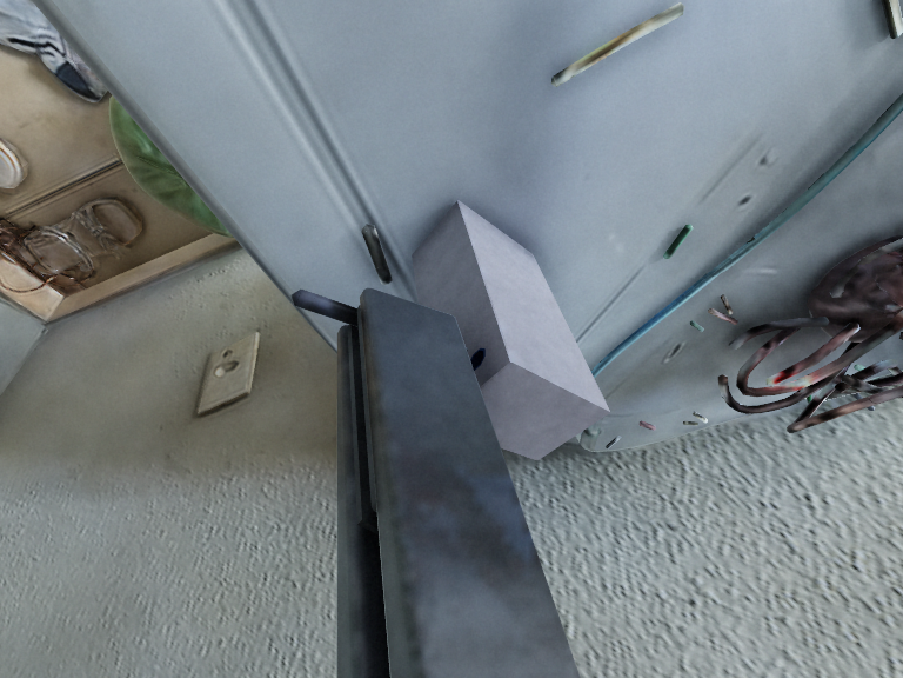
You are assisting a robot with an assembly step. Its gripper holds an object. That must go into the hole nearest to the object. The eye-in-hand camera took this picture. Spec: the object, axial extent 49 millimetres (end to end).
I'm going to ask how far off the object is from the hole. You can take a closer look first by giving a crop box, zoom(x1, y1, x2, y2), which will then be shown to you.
zoom(410, 330, 530, 450)
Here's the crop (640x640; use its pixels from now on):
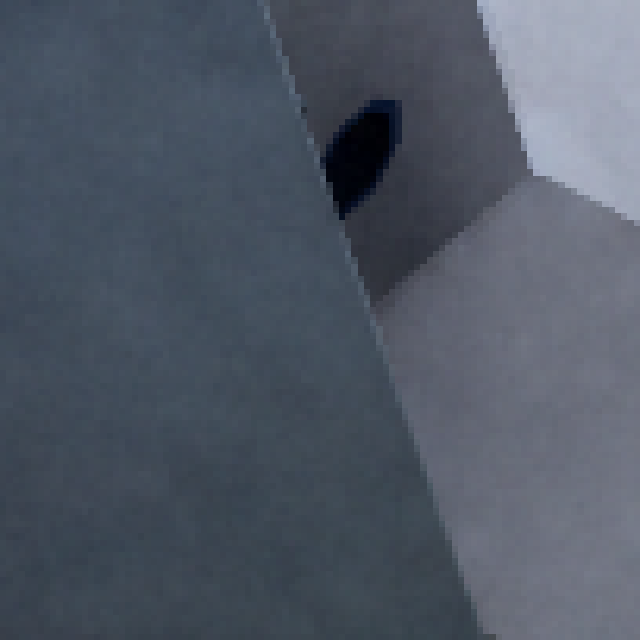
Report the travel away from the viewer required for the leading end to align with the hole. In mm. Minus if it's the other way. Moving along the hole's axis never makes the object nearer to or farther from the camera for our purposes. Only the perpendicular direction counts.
-3
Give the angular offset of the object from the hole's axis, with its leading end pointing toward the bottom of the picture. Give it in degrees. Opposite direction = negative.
-6
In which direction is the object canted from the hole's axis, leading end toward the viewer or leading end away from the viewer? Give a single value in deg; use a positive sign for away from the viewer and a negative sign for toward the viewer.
-4
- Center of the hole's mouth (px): (354, 161)
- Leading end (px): (308, 142)
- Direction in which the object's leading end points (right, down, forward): [0.83, 0.30, 0.47]
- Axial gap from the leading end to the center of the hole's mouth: 1 mm
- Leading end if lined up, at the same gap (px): (336, 152)
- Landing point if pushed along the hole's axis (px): (326, 151)
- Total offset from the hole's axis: 3 mm
